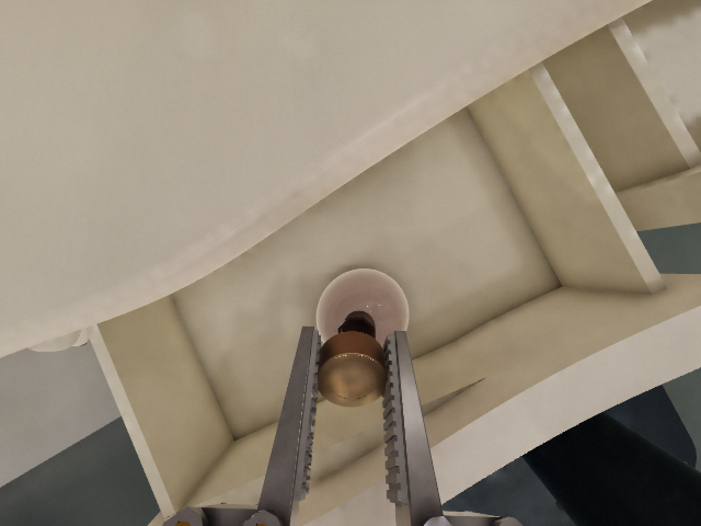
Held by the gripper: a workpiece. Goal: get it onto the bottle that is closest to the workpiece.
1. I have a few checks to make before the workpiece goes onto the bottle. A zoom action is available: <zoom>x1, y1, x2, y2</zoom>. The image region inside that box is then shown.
<zoom>290, 310, 410, 430</zoom>
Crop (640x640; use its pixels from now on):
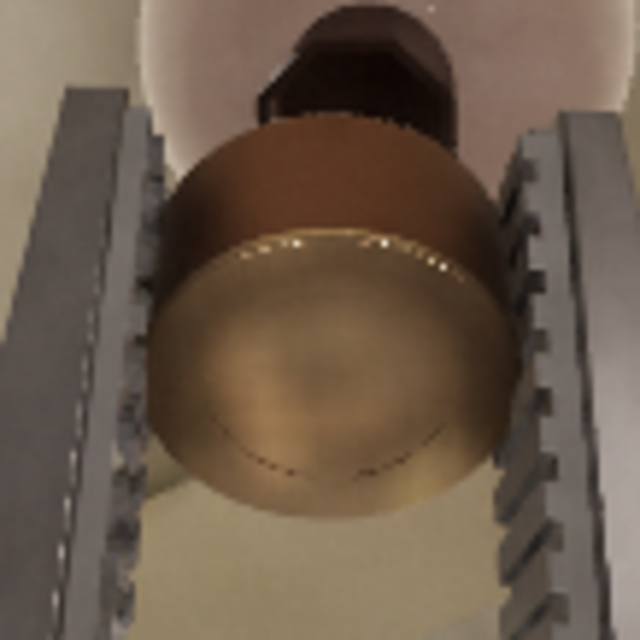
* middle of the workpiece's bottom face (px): [329, 251]
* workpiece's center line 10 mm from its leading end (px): [330, 343]
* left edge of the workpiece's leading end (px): [156, 256]
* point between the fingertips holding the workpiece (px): [333, 195]
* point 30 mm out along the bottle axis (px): [334, 220]
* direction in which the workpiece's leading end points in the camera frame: [0.00, -0.40, 0.92]
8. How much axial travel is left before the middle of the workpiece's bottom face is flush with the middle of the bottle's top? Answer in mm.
Can't tell exactly from nearly end-on: probably 28 to 46 mm. A look from the side would settle it.
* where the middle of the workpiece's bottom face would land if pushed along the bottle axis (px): [359, 136]
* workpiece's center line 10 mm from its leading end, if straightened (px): [319, 293]
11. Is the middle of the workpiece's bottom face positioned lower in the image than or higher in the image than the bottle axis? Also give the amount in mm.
0.4 mm higher
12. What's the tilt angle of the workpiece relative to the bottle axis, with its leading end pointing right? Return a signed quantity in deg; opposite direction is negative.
-5
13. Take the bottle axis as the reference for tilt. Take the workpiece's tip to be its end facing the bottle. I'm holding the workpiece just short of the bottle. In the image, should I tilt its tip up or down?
Down
